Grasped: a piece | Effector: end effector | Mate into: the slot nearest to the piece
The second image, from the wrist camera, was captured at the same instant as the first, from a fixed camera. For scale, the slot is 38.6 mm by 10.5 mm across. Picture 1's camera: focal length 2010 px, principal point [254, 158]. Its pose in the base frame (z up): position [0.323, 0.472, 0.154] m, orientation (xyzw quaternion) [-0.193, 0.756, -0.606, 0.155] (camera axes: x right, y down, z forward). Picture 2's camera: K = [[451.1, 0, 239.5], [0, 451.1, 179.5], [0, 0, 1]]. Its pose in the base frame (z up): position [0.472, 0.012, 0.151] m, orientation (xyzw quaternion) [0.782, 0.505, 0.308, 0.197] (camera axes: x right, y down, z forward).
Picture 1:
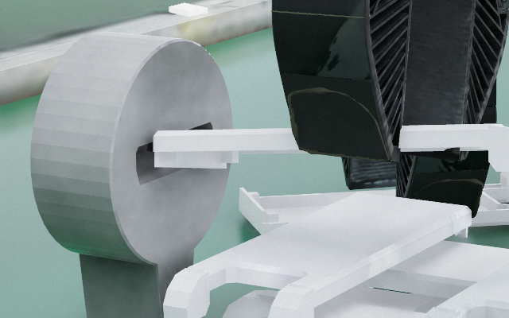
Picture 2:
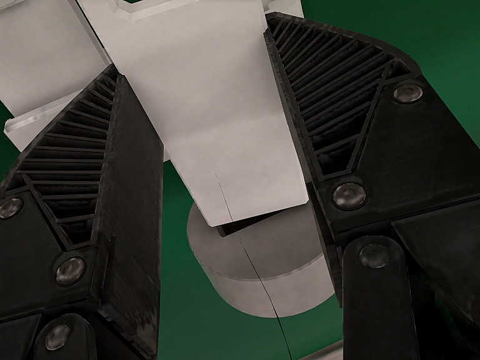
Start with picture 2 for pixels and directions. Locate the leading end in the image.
[257, 206]
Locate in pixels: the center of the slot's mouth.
[264, 207]
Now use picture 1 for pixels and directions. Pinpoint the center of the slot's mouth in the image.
[175, 153]
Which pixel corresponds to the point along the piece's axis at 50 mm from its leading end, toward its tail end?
[353, 147]
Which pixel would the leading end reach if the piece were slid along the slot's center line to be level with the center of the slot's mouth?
[180, 149]
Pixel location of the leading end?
[189, 150]
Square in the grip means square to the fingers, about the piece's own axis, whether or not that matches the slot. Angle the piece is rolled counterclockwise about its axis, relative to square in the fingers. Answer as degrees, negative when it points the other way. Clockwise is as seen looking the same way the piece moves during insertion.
-1.0
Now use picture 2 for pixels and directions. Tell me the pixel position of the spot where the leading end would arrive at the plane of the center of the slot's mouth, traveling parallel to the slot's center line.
[259, 211]
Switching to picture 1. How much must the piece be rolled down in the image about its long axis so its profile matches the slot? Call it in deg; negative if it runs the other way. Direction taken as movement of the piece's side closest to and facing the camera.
+12.2
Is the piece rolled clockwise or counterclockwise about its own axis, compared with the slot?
clockwise
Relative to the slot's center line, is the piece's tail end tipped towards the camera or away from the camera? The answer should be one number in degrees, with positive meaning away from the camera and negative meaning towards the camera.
-1.1
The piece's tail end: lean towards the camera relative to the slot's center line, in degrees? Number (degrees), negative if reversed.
+1.1
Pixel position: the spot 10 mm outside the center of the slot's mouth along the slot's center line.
[207, 157]
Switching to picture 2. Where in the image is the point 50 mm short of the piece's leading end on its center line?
[218, 108]
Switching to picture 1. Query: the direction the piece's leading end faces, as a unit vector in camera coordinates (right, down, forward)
[-0.86, 0.01, 0.50]
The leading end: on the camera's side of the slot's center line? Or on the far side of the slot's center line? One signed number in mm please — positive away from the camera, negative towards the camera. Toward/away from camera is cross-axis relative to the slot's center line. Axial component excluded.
+2.0
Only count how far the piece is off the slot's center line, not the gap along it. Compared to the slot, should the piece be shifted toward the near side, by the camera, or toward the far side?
Toward the near side, 2.0 mm.
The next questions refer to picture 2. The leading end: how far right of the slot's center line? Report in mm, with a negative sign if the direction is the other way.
-2.2
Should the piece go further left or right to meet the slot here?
right
